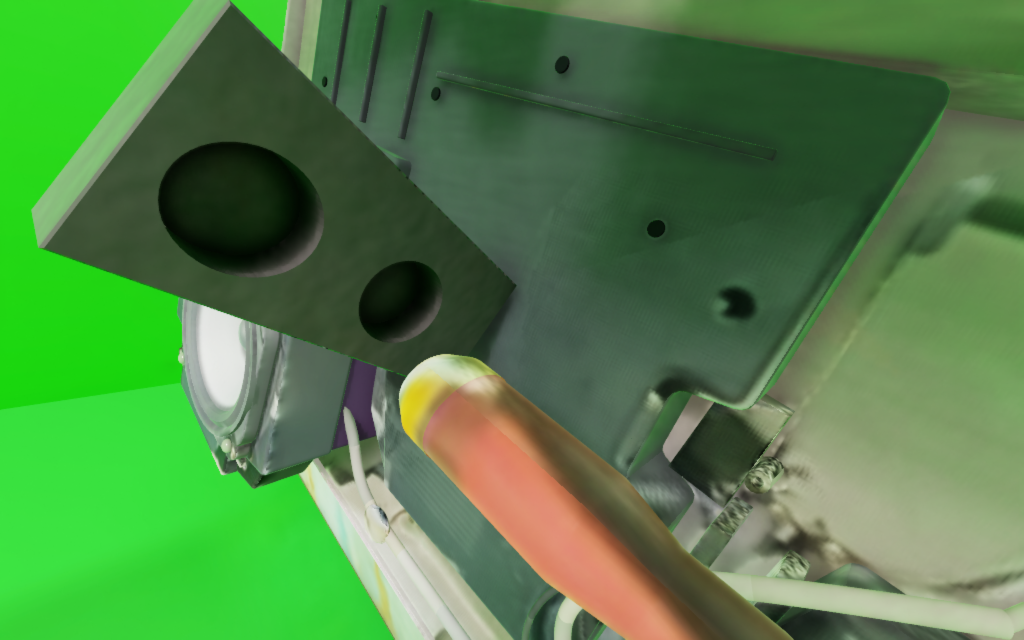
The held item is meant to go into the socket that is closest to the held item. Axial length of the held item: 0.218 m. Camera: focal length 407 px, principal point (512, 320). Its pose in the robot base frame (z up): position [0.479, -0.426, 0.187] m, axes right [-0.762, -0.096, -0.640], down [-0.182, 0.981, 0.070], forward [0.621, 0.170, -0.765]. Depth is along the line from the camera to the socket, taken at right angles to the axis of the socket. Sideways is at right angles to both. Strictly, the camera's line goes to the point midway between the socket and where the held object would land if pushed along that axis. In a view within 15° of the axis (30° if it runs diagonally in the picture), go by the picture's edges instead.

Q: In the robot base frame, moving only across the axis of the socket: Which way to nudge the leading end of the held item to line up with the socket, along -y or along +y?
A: -y
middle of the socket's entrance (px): (404, 303)
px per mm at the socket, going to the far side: 2.2
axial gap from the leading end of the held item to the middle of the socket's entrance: 31.0 mm
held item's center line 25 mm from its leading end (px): (488, 439)
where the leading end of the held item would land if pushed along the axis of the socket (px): (375, 332)
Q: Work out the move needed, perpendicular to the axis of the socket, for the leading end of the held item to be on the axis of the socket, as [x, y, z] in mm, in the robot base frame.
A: [-2.9, -9.6, -8.6]
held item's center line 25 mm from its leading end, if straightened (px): (489, 436)
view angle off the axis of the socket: 44 degrees
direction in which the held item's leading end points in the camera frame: [-0.70, -0.50, 0.52]
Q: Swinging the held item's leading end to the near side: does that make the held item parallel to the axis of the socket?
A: no
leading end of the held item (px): (431, 383)
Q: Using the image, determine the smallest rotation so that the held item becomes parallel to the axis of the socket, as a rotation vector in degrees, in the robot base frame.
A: [0, 1, 2]
